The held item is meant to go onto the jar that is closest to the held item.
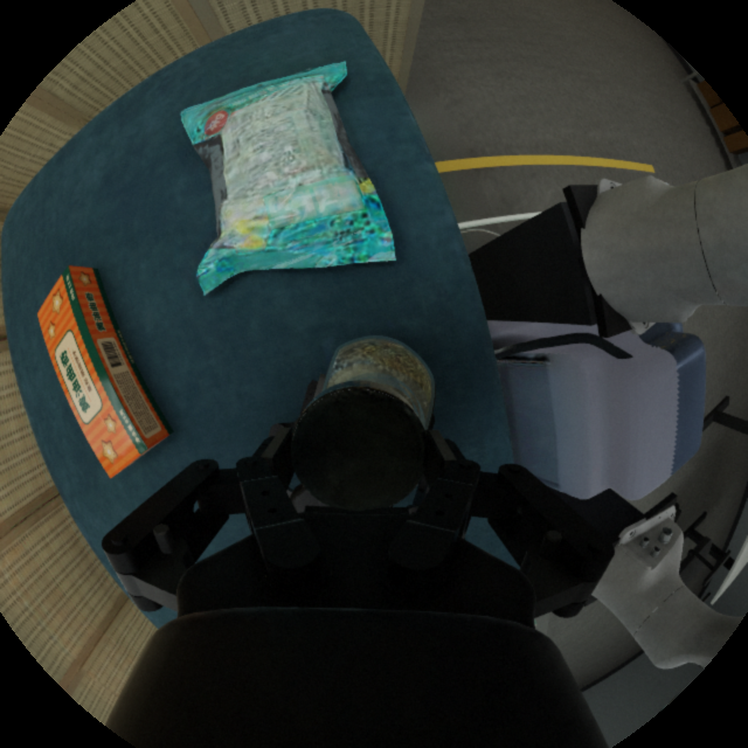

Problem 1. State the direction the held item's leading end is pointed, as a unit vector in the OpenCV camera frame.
[-0.03, -0.14, 0.99]
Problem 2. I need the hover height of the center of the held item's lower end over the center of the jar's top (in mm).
23 mm
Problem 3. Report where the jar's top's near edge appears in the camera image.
(373, 377)
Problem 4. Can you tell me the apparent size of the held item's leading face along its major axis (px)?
126 px
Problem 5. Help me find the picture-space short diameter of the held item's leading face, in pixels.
116 px
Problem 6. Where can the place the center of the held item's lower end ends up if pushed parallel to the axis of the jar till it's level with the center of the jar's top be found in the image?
(360, 427)
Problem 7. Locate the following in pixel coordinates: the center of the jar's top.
(374, 428)
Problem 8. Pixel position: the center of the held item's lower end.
(359, 442)
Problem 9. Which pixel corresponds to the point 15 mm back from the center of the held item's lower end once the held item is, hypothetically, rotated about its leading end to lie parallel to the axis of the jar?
(359, 455)
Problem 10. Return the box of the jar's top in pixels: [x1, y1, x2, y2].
[323, 378, 425, 473]
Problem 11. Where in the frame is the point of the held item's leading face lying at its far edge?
(362, 497)
